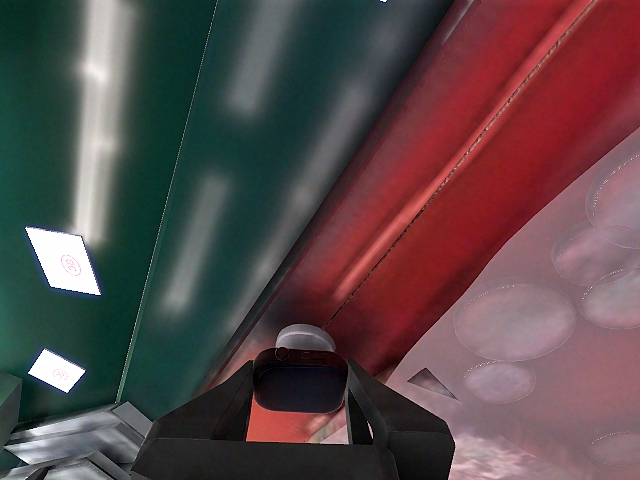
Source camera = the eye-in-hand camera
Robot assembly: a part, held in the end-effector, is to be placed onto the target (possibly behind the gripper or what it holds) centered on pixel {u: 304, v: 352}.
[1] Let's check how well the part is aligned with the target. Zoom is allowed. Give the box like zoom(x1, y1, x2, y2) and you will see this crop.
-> zoom(220, 290, 370, 440)
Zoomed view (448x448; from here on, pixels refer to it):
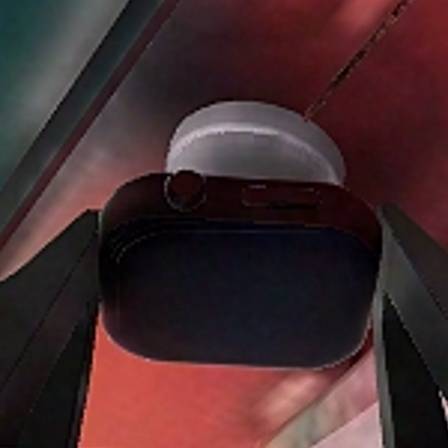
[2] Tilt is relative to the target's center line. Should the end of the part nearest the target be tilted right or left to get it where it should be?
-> right
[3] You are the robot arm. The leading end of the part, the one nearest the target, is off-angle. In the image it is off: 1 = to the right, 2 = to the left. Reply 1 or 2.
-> 2
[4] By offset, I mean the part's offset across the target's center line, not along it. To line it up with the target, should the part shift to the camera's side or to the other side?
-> the camera's side
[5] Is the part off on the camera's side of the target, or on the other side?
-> the other side
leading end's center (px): [240, 241]
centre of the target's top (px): [252, 187]
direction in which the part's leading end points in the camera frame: [0.02, -0.60, 0.80]
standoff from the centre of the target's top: 9.4 mm
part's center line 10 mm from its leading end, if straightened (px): [228, 295]
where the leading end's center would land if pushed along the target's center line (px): [250, 193]
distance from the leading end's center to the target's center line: 1.7 mm
